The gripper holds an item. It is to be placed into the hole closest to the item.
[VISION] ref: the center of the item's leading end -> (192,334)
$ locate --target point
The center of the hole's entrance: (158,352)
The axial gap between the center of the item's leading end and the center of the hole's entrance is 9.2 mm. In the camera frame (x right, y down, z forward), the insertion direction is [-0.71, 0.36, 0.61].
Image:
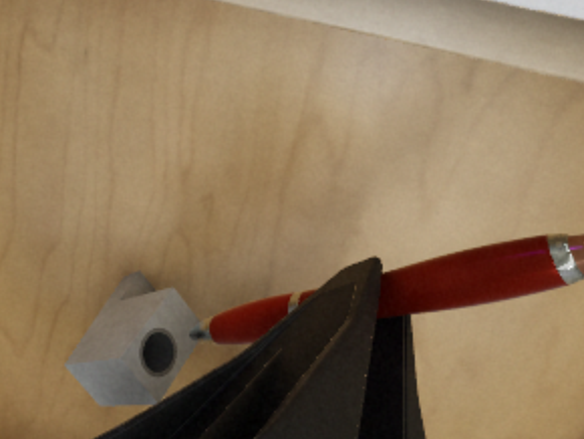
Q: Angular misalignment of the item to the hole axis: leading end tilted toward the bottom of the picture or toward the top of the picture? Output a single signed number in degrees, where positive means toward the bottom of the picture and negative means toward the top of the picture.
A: 1.6

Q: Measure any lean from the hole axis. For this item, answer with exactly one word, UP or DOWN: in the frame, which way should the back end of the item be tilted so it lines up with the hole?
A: DOWN

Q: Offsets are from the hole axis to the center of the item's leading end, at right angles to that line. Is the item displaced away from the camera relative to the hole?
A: Yes

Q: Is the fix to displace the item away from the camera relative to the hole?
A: No

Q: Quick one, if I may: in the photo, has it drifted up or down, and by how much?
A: Up, 4.2 mm

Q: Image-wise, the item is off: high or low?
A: High

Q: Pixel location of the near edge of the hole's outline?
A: (142,354)

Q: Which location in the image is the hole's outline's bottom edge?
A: (159,372)

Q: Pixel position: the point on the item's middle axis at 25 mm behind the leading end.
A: (239,325)

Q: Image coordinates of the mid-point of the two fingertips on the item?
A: (375,284)

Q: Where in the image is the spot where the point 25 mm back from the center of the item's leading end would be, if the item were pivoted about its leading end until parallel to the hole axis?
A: (239,327)

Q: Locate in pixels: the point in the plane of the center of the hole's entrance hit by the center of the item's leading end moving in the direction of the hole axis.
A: (177,337)
